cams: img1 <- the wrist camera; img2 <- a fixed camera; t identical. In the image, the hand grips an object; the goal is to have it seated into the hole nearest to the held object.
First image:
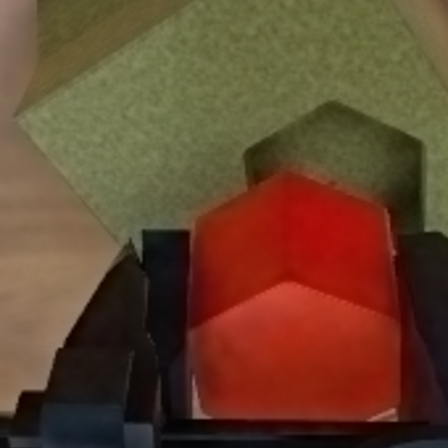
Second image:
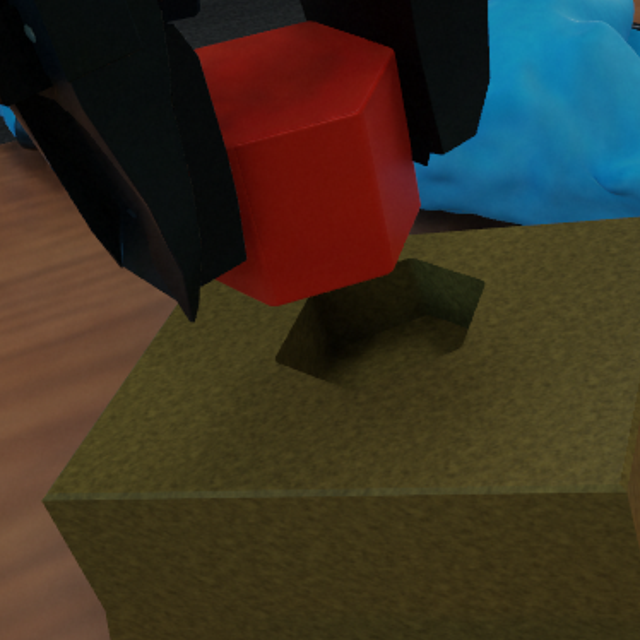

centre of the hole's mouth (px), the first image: x=336, y=192
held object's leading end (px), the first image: x=293, y=255
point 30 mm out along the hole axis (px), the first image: x=338, y=286
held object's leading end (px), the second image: x=308, y=236
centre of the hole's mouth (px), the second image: x=380, y=320
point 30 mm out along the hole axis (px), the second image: x=325, y=158
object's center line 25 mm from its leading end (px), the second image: x=272, y=88
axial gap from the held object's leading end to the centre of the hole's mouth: 20.6 mm
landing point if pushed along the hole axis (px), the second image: x=348, y=345
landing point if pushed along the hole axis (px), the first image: x=295, y=193
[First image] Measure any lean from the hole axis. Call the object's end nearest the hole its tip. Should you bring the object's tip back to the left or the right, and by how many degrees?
The right, 2°
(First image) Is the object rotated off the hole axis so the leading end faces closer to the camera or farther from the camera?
closer
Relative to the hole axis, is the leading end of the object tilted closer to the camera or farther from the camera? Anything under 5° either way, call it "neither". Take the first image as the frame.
closer
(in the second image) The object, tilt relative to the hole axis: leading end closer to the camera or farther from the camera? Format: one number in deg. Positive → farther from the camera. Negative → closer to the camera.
6
